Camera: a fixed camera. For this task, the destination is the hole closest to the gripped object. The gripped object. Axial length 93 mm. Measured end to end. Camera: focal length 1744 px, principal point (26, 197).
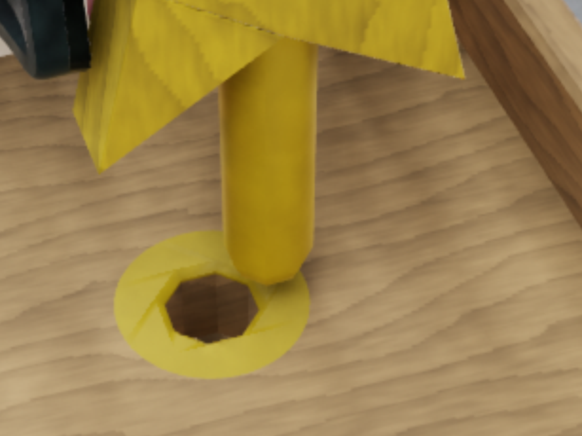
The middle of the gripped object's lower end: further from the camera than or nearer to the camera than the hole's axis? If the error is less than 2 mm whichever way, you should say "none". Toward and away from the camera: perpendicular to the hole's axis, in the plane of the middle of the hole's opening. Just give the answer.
further

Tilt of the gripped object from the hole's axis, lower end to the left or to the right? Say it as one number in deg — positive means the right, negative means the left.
0
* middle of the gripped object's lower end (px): (268, 260)
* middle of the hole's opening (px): (211, 301)
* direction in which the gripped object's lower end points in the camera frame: [0.10, 0.69, 0.72]
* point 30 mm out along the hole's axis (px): (203, 124)
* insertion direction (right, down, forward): [0.10, 0.70, 0.71]
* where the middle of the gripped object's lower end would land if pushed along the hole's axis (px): (268, 278)
